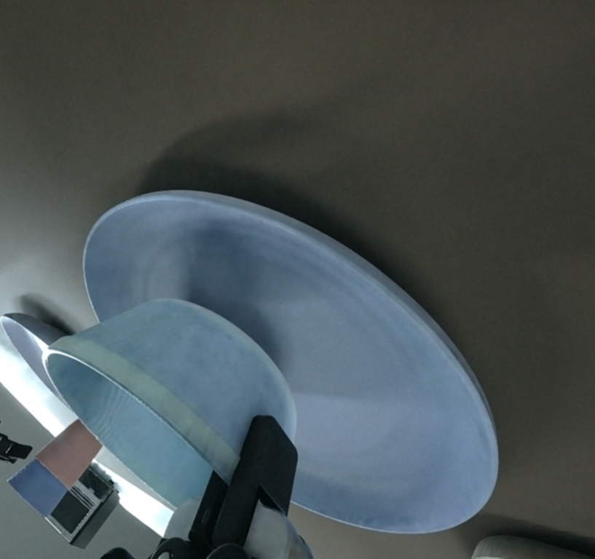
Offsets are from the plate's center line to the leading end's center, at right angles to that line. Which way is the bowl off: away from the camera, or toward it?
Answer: toward
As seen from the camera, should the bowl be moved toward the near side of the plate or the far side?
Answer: far
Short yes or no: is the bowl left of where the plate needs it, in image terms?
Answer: Yes
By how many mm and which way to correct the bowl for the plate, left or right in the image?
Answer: 15.7 mm right
